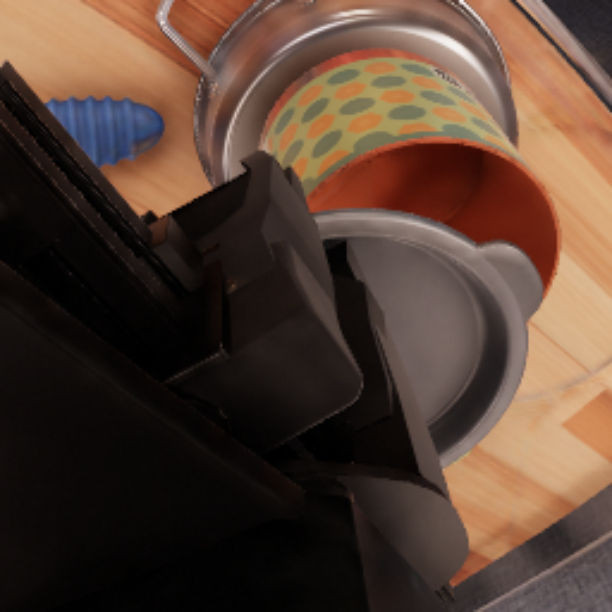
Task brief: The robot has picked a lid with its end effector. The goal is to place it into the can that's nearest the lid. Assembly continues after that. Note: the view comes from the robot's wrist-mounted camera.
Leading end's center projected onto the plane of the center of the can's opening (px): (319, 260)
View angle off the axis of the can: 38°
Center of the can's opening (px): (423, 270)
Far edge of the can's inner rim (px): (445, 369)
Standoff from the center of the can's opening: 30.0 mm
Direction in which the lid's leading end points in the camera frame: [-0.10, -0.68, 0.72]
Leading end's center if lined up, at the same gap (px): (457, 364)
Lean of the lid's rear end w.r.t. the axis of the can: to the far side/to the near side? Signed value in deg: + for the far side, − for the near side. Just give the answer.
-1
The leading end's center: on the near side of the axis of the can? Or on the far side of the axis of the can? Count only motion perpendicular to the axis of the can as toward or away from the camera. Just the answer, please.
Near side
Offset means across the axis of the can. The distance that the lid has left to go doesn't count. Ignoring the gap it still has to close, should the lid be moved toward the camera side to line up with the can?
No
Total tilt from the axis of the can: 1°
